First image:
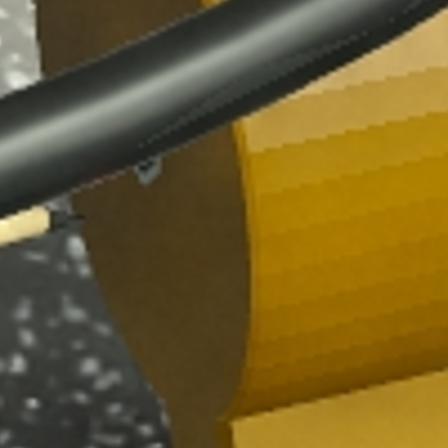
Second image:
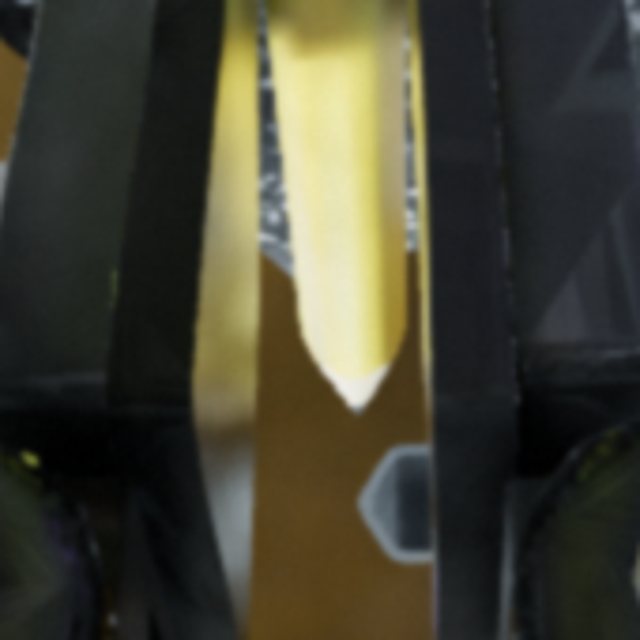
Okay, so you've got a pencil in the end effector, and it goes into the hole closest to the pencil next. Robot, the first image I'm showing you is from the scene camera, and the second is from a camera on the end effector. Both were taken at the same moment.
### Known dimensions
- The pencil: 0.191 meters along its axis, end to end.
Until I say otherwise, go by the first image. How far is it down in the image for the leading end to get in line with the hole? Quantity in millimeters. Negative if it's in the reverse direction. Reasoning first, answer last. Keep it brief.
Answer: Leading end at [84, 218], hole at [135, 118]
Gap along the axis ≈ 5.9 mm
Pushed straight in, it lands at [154, 203]
Its miss has a component of 86.8 px down in the image
Scale that way ≈ 12.8 px/mm
Offset = 86.8 / 12.8 = 6.8 mm
Answer: -6.8
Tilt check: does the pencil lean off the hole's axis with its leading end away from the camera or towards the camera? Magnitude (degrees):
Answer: away, 10°
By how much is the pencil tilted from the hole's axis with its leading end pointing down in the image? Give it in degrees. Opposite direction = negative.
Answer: +9
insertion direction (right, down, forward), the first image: [0.92, -0.23, 0.33]
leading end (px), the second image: [358, 411]
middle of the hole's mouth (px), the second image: [428, 501]
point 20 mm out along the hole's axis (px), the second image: [425, 344]
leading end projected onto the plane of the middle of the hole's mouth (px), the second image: [361, 454]
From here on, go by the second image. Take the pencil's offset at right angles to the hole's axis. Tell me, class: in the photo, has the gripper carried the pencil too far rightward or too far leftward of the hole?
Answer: It has carried it too far leftward.
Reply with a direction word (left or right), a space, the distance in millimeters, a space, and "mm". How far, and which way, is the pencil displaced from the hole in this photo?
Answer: left 5.2 mm
